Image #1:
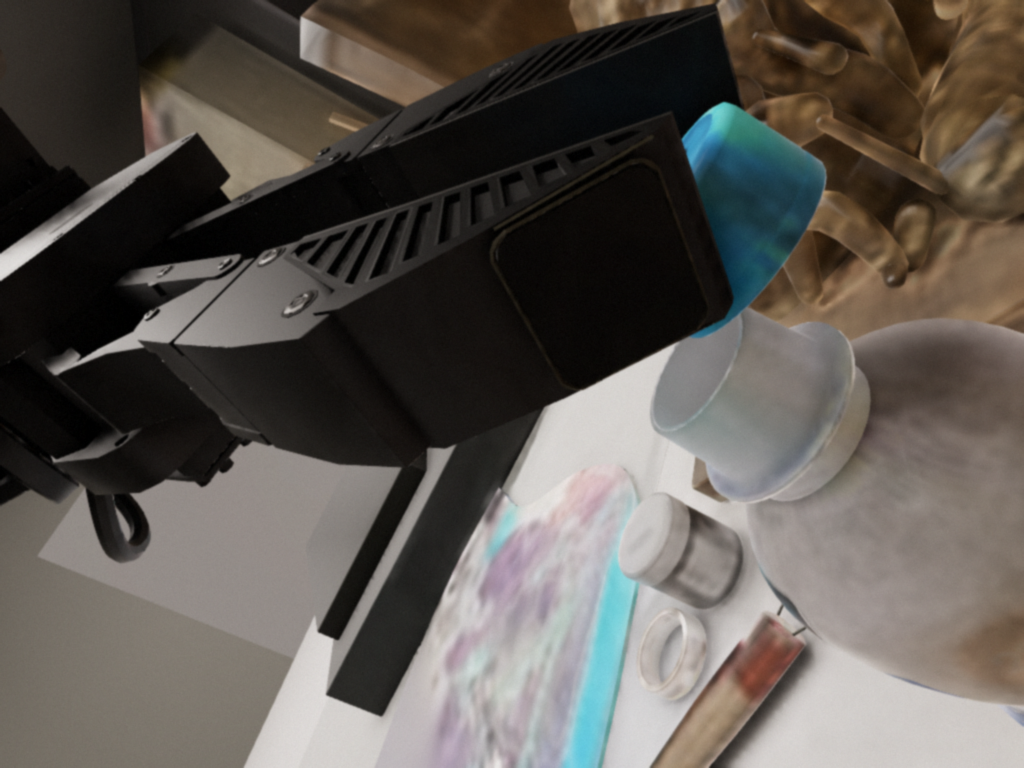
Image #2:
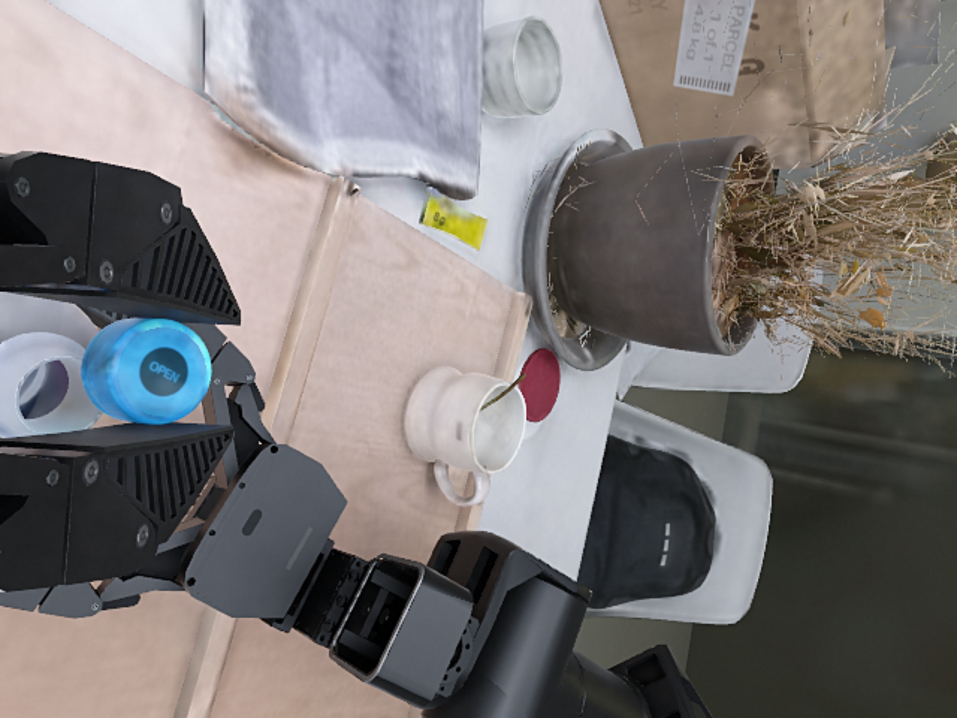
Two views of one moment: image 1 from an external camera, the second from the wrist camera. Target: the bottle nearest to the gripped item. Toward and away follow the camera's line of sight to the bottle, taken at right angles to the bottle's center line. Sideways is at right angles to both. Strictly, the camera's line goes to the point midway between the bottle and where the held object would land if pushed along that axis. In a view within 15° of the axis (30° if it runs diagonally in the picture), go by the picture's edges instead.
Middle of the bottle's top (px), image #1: [694, 367]
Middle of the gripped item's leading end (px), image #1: [750, 252]
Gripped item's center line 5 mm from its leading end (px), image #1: [723, 234]
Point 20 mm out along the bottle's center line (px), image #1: [591, 310]
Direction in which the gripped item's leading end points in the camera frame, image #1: [0.85, 0.52, 0.11]
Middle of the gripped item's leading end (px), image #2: [136, 369]
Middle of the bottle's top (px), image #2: [62, 397]
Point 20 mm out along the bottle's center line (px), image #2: [94, 409]
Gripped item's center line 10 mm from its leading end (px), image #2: [152, 370]
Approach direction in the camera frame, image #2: [-0.79, -0.13, 0.59]
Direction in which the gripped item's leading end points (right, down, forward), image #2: [-0.79, -0.02, 0.62]
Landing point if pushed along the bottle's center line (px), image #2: [129, 367]
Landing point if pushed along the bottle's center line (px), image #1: [772, 266]
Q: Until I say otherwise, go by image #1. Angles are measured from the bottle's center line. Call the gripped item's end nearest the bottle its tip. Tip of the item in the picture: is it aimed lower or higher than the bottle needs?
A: lower
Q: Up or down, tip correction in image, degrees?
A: Up 2°
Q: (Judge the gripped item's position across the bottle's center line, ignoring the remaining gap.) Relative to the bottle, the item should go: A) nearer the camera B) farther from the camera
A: B
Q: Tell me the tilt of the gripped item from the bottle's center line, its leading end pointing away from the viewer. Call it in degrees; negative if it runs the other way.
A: -6
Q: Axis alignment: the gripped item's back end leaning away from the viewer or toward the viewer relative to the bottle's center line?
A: Away
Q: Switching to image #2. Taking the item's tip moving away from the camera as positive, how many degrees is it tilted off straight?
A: 3°
